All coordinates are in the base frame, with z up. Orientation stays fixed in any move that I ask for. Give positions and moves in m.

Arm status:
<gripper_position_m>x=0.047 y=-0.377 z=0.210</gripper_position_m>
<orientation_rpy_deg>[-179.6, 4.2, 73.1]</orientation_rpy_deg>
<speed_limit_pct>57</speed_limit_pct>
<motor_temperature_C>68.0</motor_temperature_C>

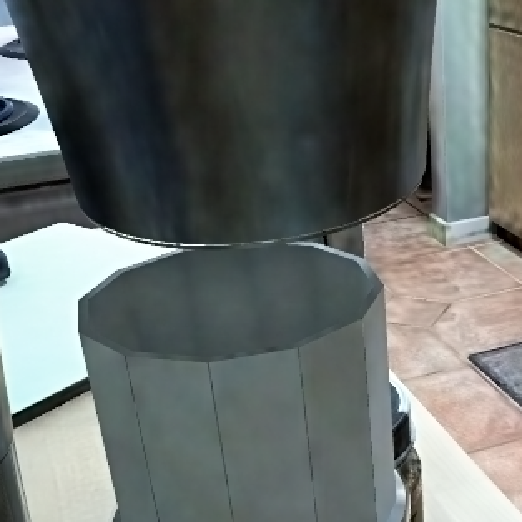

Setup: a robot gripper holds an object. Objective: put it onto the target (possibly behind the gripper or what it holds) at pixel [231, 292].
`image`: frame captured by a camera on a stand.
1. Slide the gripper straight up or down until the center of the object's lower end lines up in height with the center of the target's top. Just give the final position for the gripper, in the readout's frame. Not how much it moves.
x=0.047 y=-0.377 z=0.196
